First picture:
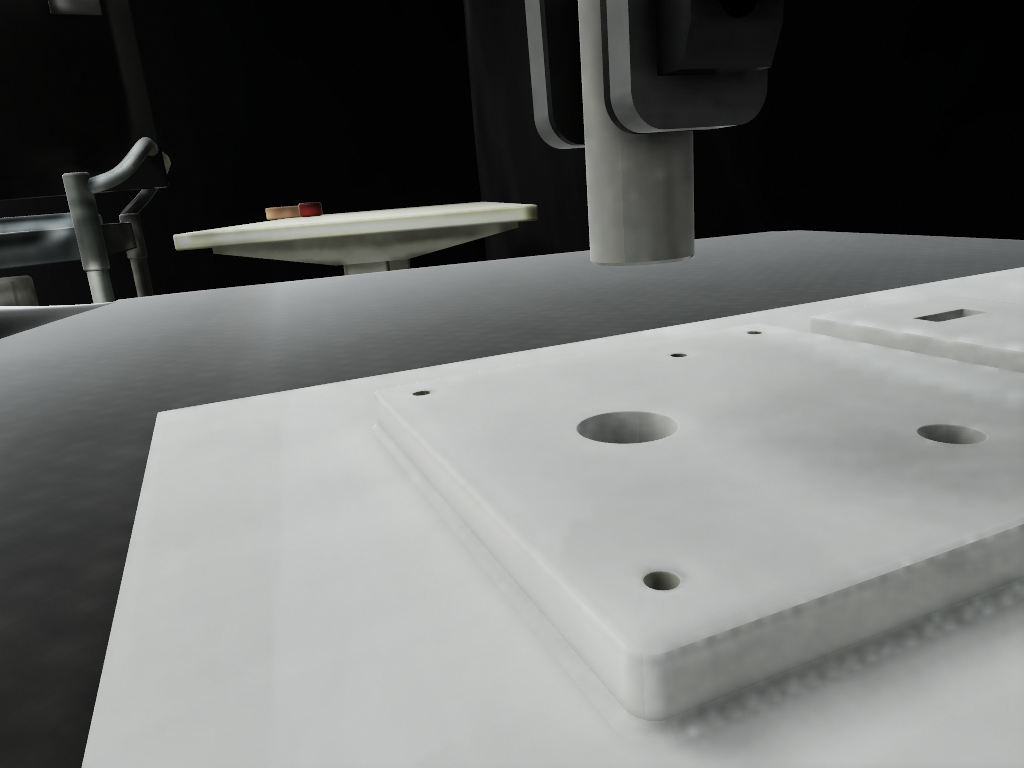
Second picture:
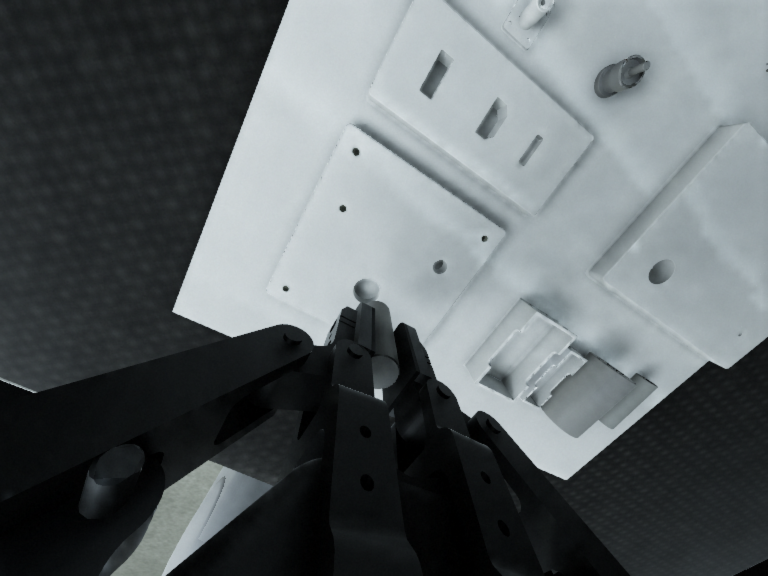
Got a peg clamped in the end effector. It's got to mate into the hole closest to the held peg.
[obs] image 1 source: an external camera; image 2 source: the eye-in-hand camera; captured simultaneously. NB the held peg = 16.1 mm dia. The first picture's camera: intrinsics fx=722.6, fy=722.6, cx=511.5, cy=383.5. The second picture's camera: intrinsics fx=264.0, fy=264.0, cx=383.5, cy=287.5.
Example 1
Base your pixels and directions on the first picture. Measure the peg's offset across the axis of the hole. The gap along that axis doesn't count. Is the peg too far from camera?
No
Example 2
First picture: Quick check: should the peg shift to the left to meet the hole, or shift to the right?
It should shift to the left.
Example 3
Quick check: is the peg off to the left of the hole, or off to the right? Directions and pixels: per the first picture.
It's off to the right.
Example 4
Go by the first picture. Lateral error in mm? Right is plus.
3.4 mm
